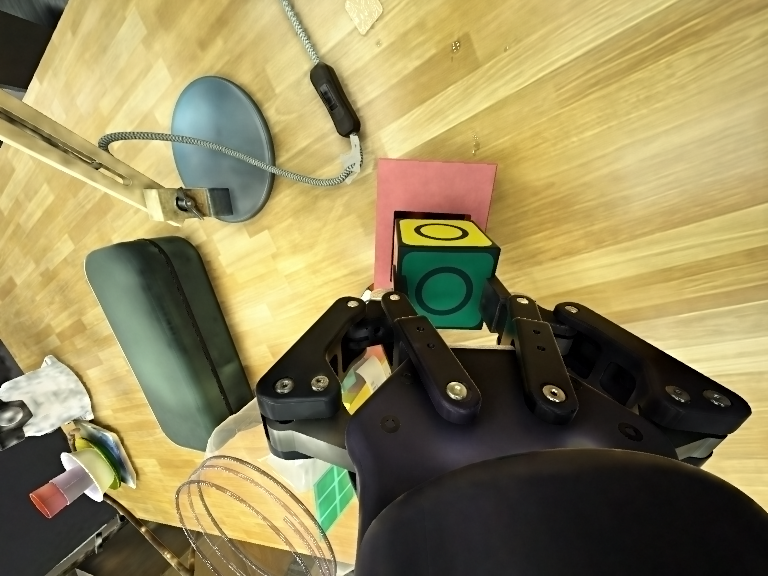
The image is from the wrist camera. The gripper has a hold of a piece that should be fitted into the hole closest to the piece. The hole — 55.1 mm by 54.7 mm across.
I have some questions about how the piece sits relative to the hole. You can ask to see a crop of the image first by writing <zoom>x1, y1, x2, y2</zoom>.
<zoom>350, 150, 530, 330</zoom>
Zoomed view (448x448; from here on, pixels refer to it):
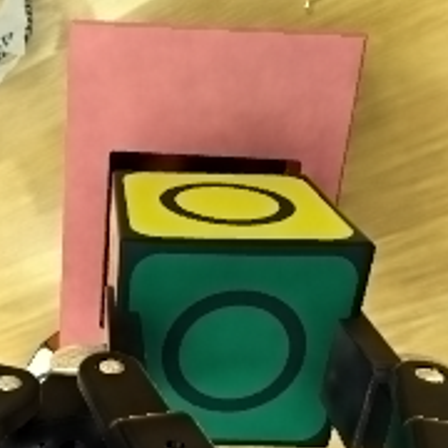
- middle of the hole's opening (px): [195, 249]
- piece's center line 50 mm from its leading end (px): [229, 343]
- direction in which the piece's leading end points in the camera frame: [0.01, -0.48, 0.88]
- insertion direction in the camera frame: [0.07, -0.36, 0.93]
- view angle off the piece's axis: 23.6°
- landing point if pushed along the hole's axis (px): [198, 257]
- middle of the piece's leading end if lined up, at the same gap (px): [197, 254]

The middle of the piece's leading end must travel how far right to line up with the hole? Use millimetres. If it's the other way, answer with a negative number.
-1.1

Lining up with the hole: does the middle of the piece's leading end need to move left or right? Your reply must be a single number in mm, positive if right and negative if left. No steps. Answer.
-1.1

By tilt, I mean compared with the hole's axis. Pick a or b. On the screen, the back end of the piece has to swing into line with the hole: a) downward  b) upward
b

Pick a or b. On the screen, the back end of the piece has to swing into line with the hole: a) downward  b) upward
b

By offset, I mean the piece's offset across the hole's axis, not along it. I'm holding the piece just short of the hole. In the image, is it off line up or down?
down

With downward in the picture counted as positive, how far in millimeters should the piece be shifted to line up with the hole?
-2.3 mm

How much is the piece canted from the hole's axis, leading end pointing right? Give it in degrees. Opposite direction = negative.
-3.3

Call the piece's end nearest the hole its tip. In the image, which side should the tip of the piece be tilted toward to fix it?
Right
